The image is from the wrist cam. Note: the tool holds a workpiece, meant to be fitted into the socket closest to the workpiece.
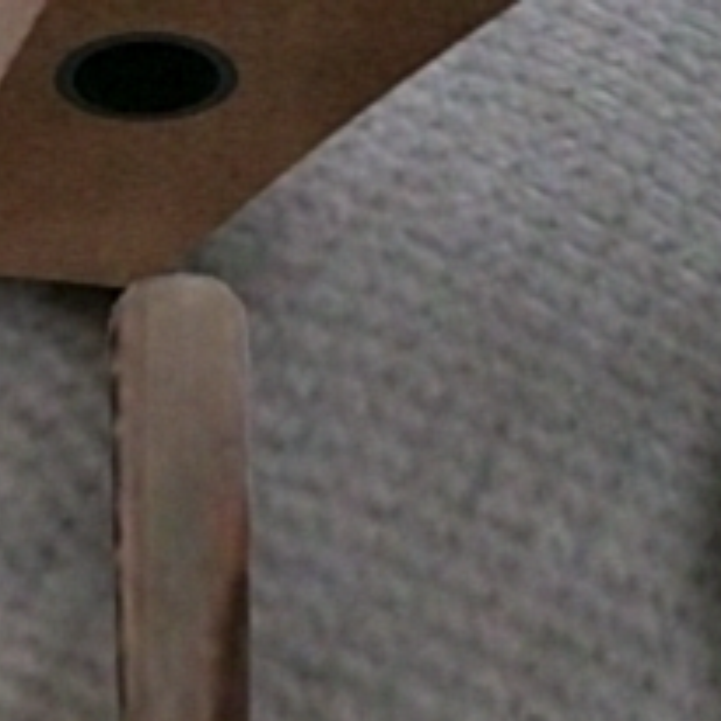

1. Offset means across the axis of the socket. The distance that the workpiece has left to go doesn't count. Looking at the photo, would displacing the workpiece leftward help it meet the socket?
Yes
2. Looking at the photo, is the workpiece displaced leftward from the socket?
No
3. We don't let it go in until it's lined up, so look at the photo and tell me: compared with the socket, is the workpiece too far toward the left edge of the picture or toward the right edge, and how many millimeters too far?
Toward the right edge, 4 mm
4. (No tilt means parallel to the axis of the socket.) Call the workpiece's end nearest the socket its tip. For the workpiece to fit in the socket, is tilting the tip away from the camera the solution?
Yes
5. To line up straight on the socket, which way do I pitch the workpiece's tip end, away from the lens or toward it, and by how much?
Away from the lens, 7°
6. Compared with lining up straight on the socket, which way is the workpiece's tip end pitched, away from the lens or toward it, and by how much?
Toward the lens, 7°
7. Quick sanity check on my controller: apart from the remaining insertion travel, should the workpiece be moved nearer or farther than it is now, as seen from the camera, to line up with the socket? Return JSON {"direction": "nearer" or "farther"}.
{"direction": "nearer"}
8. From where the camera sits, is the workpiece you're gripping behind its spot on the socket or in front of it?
Behind
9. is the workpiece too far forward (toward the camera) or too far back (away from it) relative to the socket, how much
too far back, 8 mm
